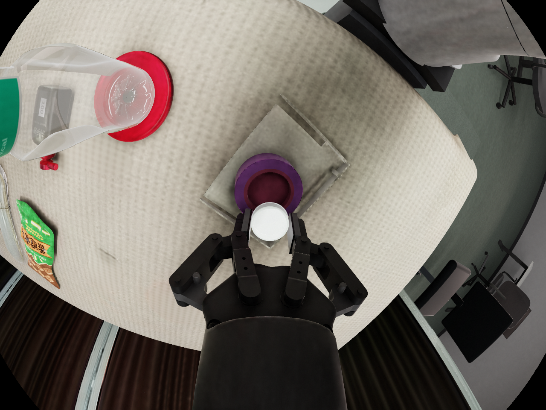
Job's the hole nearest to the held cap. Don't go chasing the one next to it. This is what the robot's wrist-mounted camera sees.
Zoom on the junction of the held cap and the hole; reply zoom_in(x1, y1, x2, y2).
zoom_in(220, 130, 370, 280)
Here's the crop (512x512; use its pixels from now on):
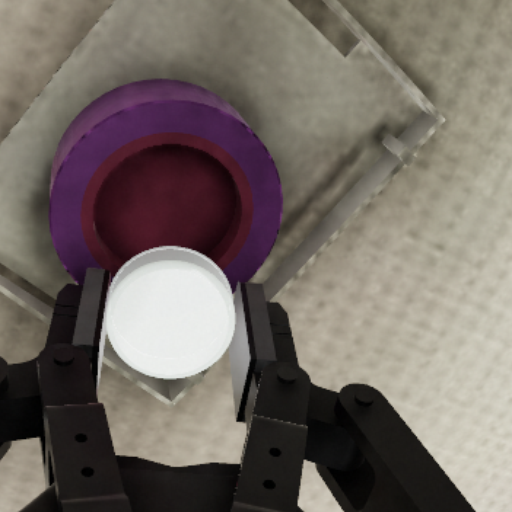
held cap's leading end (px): [170, 305]
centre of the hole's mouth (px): [168, 215]
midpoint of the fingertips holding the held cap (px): [171, 313]
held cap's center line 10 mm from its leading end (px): [170, 319]
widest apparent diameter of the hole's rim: 150 px
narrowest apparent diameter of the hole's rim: 136 px
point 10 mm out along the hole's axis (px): [172, 230]
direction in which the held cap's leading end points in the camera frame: [-0.02, -0.33, 0.94]
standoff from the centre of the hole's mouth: 4.5 mm
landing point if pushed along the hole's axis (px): [168, 297]
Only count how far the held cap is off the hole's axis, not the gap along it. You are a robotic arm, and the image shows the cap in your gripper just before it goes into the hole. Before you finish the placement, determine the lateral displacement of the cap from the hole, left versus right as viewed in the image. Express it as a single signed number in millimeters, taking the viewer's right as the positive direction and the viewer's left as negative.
-6.6 mm
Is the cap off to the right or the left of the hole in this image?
The left
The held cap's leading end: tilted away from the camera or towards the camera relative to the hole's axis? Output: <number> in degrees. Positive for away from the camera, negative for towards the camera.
9
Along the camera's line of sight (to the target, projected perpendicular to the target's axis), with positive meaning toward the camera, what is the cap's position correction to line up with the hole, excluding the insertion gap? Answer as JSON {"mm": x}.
{"mm": 26.2}
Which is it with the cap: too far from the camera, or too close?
Too far from the camera, 26.2 mm.
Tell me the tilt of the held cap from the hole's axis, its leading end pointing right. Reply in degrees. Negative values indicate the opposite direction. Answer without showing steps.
5
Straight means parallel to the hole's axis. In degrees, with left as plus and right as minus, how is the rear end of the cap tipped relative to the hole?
+5°
